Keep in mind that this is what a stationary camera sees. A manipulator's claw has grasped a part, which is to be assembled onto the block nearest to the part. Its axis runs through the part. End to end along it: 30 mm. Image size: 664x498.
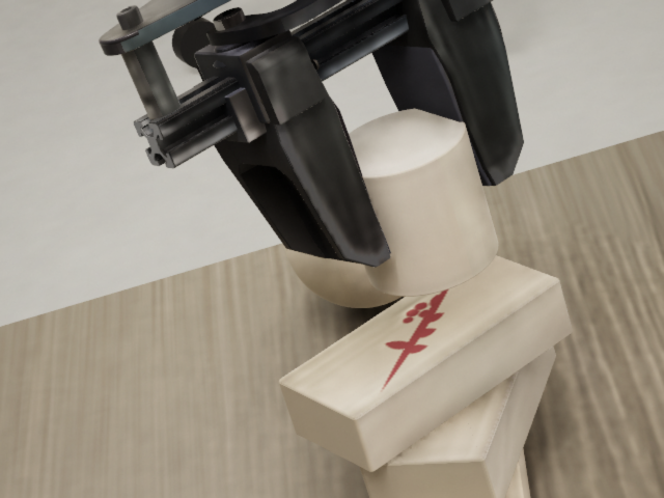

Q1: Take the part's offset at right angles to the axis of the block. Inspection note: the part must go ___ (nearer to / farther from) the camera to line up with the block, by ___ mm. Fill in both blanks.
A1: Farther from, 8.4 mm
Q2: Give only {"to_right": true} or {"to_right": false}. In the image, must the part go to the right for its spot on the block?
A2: {"to_right": false}
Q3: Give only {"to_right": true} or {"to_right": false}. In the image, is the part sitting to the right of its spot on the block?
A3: {"to_right": true}
